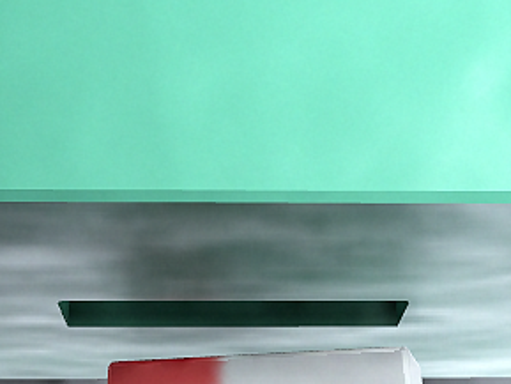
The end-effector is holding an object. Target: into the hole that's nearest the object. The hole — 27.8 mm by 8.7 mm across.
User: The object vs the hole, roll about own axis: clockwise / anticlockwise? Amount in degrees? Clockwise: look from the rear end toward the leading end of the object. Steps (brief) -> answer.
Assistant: Across its leading end, its midline runs from [120, 369] to [415, 354]
Matched to the hole, that would run from [112, 360] to [415, 363]
So it's rolled about 16° anticlockwise
=> 16° anticlockwise
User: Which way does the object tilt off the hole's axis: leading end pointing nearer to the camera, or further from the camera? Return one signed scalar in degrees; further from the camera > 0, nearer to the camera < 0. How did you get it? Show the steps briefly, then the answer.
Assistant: If it were straight, the object would be seen about 78° from end-on
It's seen about 77° from end-on
Its rear end leans 78 - 77 = 1° nearer to the camera, so its leading end points further from the camera
=> +1
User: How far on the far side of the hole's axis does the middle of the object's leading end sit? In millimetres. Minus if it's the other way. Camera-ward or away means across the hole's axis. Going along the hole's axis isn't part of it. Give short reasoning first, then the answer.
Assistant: Leading end at [264, 362], hole at [234, 314]
Gap along the axis ≈ 2.8 mm
Pushed straight in, it lands at [264, 328]
Its miss has a component of 13.9 px further from the camera
Scale that way ≈ 2.88 px/mm
Offset = 13.9 / 2.88 = 4.8 mm
=> +4.8
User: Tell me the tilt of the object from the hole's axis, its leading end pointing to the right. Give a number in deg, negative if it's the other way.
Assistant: +1
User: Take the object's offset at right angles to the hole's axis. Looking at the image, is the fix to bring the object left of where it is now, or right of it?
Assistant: The fix is to bring it left.
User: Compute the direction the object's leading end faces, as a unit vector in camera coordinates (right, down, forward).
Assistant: [0.00, -0.87, 0.49]
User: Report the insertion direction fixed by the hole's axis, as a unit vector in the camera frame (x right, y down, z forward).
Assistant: [-0.01, -0.88, 0.48]
